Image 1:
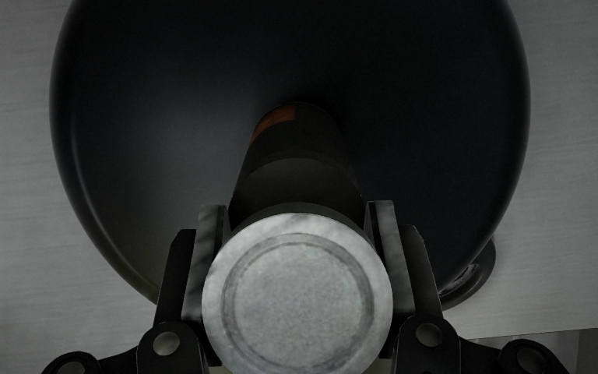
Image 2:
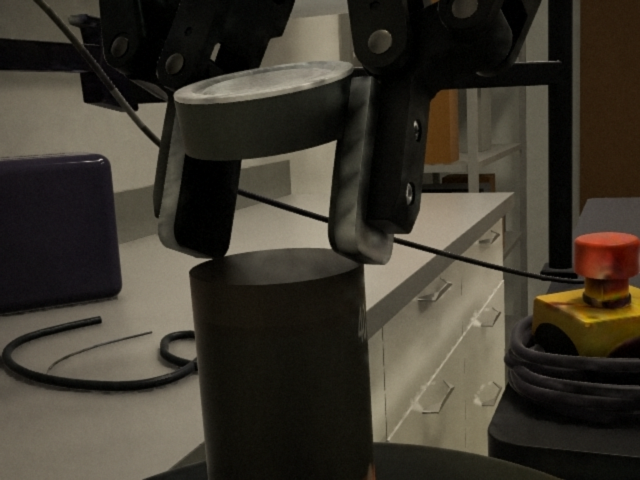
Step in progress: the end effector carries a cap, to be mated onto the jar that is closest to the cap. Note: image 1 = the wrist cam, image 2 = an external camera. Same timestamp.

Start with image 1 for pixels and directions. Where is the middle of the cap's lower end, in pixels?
(297, 287)
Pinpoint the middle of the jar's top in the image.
(296, 226)
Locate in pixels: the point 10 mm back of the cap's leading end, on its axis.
(297, 302)
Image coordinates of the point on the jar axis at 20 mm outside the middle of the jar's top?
(296, 259)
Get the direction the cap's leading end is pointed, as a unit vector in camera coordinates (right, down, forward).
[0.00, -0.14, 0.99]
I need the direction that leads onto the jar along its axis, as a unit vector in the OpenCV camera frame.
[0.00, -0.34, 0.94]
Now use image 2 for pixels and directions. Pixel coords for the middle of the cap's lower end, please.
(273, 135)
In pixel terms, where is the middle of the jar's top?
(276, 263)
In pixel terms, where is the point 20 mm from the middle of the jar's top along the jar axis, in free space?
(271, 177)
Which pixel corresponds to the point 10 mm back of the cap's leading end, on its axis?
(265, 91)
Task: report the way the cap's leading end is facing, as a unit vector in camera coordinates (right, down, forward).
[0.15, 0.93, 0.34]
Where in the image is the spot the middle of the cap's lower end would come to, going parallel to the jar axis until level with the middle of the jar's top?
(280, 261)
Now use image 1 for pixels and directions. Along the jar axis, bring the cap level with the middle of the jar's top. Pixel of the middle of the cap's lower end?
(298, 234)
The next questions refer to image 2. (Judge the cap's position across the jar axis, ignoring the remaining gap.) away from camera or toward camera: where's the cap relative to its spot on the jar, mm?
away from camera, 2.3 mm
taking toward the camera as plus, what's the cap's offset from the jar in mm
-2.3 mm
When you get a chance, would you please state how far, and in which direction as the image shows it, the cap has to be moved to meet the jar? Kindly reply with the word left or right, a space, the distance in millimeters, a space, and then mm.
left 1.0 mm
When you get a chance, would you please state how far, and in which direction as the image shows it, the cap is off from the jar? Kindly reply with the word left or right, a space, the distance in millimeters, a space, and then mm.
right 1.0 mm
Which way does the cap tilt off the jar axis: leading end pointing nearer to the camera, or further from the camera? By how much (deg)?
Further, 10 degrees
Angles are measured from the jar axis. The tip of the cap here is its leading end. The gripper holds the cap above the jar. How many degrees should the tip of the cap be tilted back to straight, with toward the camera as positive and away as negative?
+10°
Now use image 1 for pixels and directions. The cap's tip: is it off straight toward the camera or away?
Away, by 12°.
